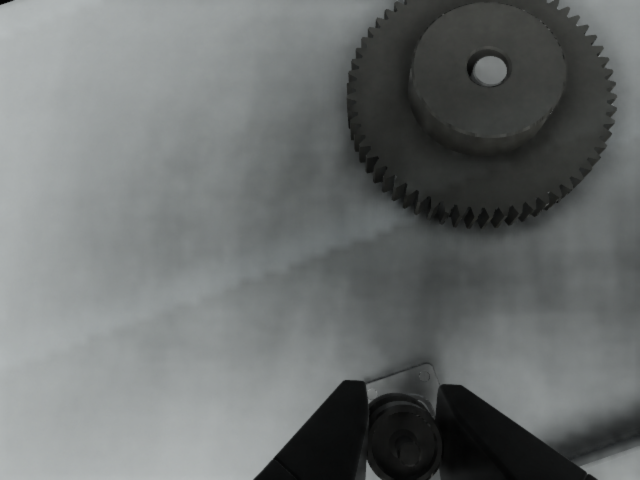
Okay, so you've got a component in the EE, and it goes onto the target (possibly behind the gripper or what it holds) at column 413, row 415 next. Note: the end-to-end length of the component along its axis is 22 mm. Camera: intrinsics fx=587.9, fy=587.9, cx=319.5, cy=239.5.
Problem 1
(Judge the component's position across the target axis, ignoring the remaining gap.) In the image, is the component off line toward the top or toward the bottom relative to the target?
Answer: Toward the bottom
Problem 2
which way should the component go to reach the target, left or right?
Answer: right
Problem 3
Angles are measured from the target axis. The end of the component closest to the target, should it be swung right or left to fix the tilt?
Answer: It should be swung right.
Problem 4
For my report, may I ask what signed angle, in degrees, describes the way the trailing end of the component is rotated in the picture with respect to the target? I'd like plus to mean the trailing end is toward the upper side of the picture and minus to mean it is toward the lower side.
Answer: -5°
